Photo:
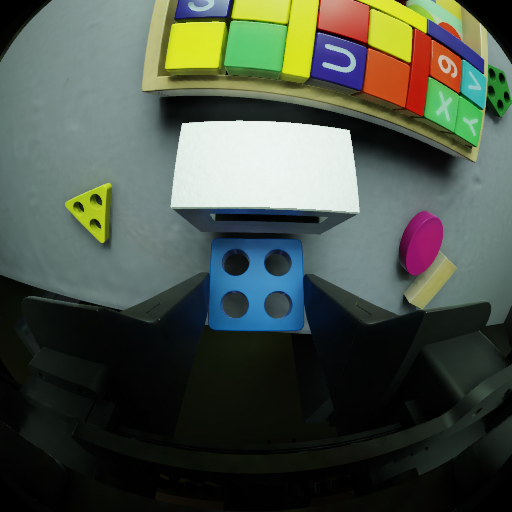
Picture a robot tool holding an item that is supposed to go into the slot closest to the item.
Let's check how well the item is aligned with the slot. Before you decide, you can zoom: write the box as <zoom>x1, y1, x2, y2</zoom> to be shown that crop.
<zoom>130, 150, 390, 410</zoom>
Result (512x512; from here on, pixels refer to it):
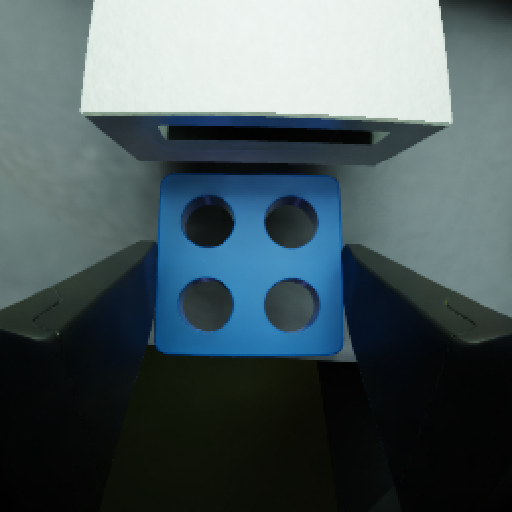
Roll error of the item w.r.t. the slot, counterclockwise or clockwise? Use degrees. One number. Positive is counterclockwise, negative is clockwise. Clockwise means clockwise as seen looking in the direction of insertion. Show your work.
Across its leading end, its midline runs from (165, 178) to (333, 180)
Matched to the slot, that would run from (165, 177) to (333, 180)
So it's rolled about 1° counterclockwise
Answer: 1
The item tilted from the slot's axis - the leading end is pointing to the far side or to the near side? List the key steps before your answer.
If it were straight, the item would be seen about 82° from end-on
It's seen about 72° from end-on
Its rear end leans 82 - 72 = 10° to the near side, so its leading end points to the far side
Answer: Far side
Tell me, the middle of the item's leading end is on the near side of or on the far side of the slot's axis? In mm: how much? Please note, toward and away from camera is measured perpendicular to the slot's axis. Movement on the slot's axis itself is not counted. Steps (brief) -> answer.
Leading end at (249, 178), slot at (273, 134)
Gap along the axis ≈ 7.6 mm
Pushed straight in, it lands at (250, 149)
Its miss has a component of 15.1 px to the far side
Scale that way ≈ 0.87 px/mm
Offset = 15.1 / 0.87 = 17.4 mm
Answer: Far side, 17.4 mm
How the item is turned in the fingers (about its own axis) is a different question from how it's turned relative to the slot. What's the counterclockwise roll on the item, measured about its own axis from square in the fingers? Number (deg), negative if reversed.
0
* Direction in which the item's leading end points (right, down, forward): [0.01, -0.97, 0.24]
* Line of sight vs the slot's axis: 77 degrees
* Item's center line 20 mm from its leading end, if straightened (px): (248, 257)
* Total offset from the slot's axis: 18.1 mm
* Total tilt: 10 degrees
